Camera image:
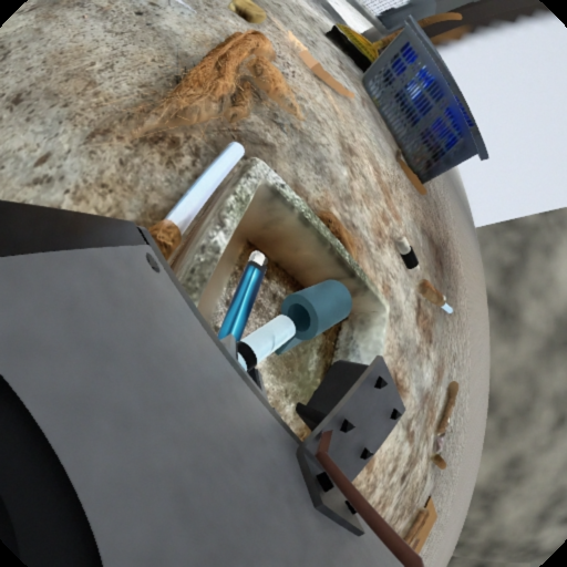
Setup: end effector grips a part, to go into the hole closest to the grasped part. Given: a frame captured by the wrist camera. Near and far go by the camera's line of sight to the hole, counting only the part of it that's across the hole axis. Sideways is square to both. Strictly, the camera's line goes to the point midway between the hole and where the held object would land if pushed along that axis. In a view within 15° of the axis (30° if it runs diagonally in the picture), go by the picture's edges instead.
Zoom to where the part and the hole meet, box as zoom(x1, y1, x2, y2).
zoom(210, 270, 330, 390)
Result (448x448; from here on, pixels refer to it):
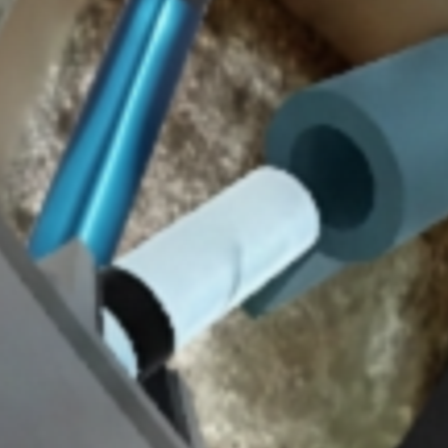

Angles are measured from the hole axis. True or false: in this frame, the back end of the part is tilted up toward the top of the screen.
False

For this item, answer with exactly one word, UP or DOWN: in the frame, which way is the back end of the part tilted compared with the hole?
DOWN

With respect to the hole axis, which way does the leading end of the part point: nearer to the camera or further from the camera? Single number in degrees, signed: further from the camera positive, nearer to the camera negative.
1

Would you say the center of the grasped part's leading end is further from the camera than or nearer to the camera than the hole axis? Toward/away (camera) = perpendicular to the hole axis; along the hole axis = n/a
Further
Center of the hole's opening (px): (330, 178)
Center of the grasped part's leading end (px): (281, 209)
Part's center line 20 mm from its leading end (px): (216, 256)
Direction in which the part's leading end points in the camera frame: [0.61, -0.33, 0.72]
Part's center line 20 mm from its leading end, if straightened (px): (208, 244)
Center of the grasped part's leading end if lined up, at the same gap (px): (315, 185)
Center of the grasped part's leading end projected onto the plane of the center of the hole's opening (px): (296, 202)
